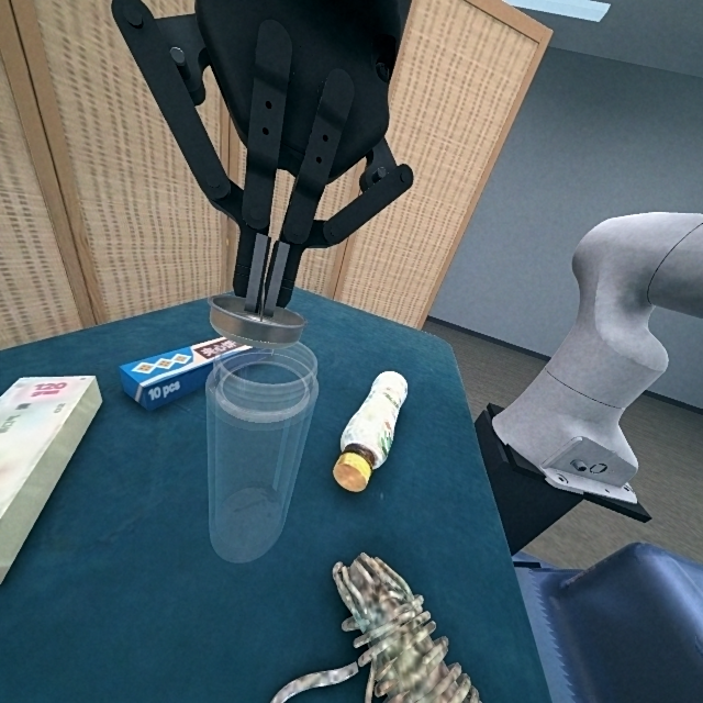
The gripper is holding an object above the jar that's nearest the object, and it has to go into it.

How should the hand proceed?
Swing the object's upper end 6 degrees left and 10 degrees to the near side, pivoting on its lower end. Shift the object 9 mm right. Then guide it straight in.
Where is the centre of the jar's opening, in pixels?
[270, 355]
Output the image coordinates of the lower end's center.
[256, 335]
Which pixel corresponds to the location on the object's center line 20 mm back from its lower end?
[263, 301]
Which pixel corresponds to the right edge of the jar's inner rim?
[314, 359]
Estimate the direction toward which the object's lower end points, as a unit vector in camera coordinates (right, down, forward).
[-0.31, 0.91, 0.28]
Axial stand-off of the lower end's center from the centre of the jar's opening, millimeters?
13 mm
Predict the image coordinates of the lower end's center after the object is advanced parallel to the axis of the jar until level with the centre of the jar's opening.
[254, 354]
